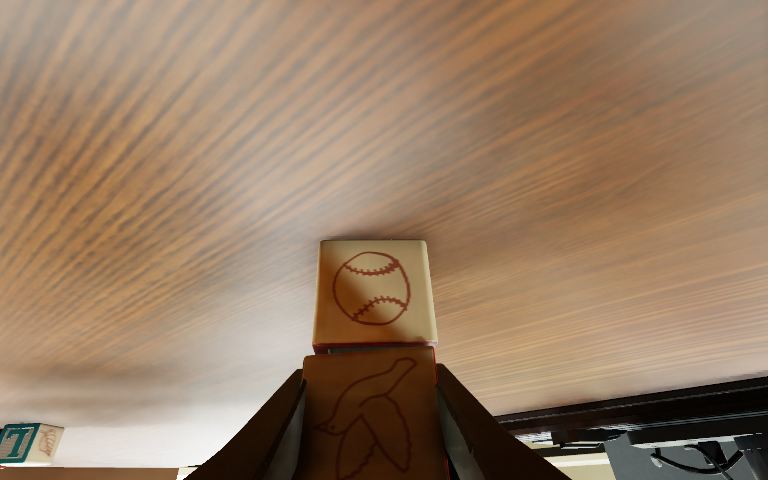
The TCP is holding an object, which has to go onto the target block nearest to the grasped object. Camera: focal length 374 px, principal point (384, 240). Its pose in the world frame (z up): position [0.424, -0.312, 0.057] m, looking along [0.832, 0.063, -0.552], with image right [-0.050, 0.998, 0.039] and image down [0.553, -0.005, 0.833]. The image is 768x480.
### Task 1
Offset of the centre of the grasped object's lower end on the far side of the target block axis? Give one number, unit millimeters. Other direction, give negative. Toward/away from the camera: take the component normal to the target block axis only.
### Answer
0.3
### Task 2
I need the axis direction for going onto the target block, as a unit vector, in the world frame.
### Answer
[0.00, 0.00, -1.00]
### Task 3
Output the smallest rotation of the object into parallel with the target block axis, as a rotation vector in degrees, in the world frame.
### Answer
[-1, 7, 0]
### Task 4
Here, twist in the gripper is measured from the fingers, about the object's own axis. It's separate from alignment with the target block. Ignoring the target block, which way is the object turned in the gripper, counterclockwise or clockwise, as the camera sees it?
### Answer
It's turned counterclockwise in the gripper.
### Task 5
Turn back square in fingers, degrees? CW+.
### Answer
+8.3°
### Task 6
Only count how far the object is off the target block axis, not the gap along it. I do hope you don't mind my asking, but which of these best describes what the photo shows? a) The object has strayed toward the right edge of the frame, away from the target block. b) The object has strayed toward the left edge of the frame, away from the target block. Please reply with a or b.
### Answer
a
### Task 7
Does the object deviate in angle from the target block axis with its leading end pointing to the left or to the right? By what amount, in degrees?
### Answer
0.8° right
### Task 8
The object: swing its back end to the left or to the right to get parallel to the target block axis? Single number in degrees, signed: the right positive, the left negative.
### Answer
0.8
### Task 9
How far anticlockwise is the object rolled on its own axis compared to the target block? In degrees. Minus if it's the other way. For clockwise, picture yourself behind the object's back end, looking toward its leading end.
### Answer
10.0
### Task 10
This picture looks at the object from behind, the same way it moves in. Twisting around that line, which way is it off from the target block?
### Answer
Counterclockwise.
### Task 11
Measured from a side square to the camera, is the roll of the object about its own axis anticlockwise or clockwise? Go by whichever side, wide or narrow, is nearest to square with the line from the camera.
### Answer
anticlockwise
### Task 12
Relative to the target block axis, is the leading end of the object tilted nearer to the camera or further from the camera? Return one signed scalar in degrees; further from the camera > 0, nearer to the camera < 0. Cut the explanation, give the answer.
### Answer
6.8
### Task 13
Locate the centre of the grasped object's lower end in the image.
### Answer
(376, 371)
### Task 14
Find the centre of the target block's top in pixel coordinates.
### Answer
(374, 361)
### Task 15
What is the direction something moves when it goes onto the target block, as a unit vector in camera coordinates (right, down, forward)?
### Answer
[-0.04, -0.83, 0.55]
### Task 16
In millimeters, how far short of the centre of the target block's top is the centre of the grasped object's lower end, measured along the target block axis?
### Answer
2.6 mm
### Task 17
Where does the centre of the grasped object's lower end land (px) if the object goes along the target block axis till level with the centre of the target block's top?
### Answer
(376, 361)
